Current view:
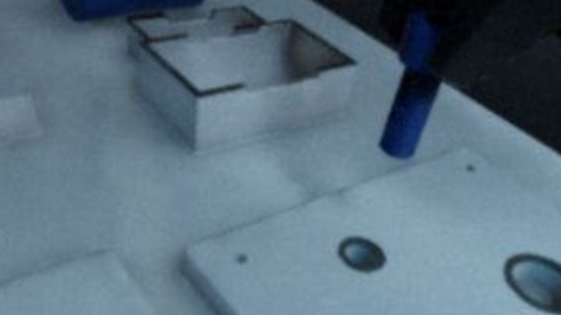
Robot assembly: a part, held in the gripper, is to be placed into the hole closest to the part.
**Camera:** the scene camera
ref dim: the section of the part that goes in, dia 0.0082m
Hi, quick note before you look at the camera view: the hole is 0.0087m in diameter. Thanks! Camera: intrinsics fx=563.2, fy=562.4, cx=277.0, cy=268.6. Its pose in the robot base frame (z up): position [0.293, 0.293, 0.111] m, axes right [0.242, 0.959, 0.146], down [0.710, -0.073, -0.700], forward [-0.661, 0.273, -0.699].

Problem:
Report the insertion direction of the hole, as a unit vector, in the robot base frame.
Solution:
[0.00, 0.00, -1.00]
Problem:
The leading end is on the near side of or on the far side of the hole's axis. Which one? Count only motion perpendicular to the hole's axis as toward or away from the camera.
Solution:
Far side
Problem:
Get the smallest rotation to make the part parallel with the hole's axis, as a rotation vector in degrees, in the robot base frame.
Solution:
[1, 0, 0]
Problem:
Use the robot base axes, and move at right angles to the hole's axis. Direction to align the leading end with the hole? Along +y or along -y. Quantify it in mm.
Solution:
1.3 mm -y
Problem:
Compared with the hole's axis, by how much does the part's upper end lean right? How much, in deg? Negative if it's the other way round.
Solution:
1
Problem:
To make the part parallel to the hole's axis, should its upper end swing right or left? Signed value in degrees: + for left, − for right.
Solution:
1
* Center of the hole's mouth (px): (361, 254)
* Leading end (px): (396, 149)
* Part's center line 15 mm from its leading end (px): (418, 88)
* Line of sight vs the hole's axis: 49°
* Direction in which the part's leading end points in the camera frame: [-0.16, 0.70, 0.70]
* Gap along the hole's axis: 30.0 mm
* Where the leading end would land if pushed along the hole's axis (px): (362, 246)
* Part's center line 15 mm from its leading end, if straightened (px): (417, 88)
